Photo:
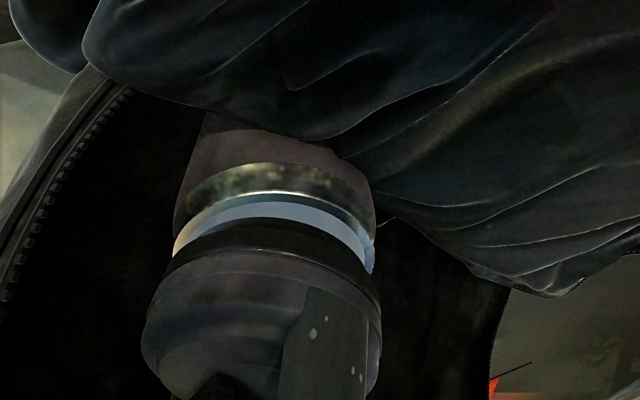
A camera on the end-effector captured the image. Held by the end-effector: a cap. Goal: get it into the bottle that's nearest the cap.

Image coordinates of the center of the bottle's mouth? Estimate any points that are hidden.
[275, 267]
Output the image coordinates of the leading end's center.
[276, 283]
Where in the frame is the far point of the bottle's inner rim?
[274, 316]
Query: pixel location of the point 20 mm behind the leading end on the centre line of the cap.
[267, 332]
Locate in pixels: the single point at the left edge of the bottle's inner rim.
[183, 266]
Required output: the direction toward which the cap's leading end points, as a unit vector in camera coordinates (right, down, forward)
[0.07, -0.65, 0.76]
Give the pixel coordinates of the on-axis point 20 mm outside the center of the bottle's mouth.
[274, 313]
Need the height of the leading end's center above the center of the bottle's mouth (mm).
7.0
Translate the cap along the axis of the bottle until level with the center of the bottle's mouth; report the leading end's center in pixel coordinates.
[276, 268]
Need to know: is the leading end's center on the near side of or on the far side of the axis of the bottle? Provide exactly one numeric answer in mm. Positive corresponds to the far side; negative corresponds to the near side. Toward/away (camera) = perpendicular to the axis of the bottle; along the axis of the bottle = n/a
0.8
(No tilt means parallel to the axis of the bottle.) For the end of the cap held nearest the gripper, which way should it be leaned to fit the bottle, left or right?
right
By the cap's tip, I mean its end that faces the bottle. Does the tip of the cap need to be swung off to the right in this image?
No.
